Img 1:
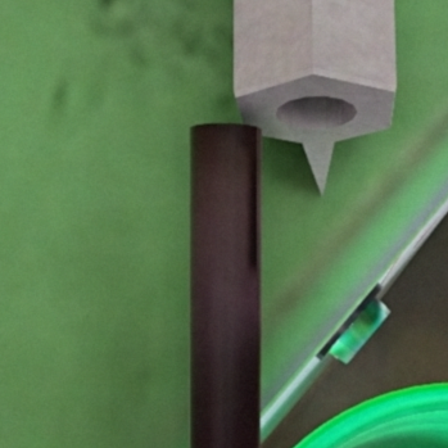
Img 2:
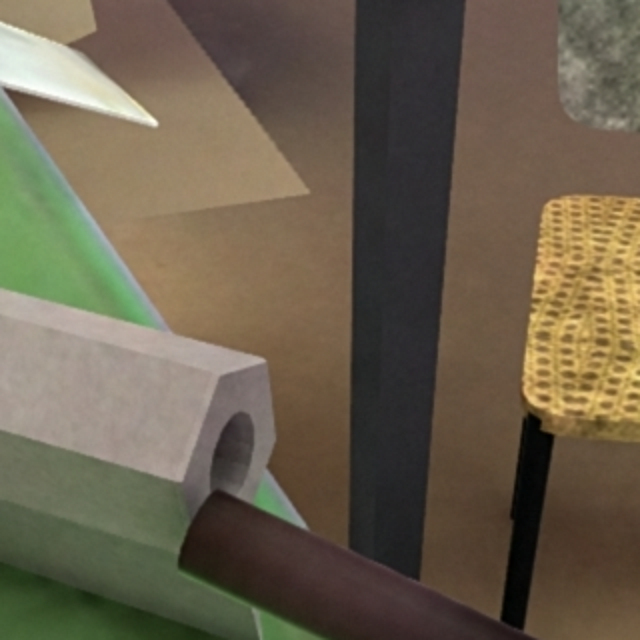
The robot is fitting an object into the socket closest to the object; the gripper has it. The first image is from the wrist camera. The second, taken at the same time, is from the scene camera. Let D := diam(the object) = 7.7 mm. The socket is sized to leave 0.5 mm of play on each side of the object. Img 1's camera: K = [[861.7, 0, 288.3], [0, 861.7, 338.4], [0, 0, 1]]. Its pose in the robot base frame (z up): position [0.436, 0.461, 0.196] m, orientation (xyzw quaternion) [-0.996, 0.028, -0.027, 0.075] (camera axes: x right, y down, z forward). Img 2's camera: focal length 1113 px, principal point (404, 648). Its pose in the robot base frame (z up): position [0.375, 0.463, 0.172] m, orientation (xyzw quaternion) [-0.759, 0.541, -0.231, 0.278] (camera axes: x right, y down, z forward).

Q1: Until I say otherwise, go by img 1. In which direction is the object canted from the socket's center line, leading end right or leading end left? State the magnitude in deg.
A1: 1° right
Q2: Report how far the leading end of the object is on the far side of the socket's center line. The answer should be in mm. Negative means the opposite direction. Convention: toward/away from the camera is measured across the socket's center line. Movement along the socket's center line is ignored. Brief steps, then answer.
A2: Img 1: leading end at (225, 129), socket at (316, 113)
Img 2: leading end at (200, 531), socket at (232, 458)
Let g be the gap along the axis, d the offset away from img 1's camera, and s the offset to the right in img 1
s ≈ -9.5 mm
In img 1 it looks 1.4 mm out along the axis: 0.92 g + 0.39 d + 0.02 s = 1.4
In img 2 it looks 6.3 mm across the axis (down is positive): 0.72 d - 0.69 s = 6.3
Solving: g = 1.9 mm, d = -0.4 mm
=> -0.4
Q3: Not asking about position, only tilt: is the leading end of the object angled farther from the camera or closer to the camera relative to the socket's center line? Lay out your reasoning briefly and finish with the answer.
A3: If it were straight, the object would be seen about 68° from end-on
It's seen about 80° from end-on
Its tail end leans 80 - 68 = 12° farther from the camera, so its leading end points closer to the camera
=> Closer
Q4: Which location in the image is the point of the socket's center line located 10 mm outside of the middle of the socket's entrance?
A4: (317, 205)
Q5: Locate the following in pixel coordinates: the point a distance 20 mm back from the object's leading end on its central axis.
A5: (225, 320)
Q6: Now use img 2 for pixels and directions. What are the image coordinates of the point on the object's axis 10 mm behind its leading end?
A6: (310, 583)
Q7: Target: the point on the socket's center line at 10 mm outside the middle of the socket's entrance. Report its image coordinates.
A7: (338, 489)
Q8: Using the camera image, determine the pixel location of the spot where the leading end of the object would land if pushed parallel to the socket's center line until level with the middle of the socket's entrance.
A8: (179, 524)
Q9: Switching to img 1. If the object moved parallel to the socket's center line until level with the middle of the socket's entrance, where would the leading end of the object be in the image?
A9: (225, 112)
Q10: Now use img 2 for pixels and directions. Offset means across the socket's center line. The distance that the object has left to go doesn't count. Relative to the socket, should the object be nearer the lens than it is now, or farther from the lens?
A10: Farther
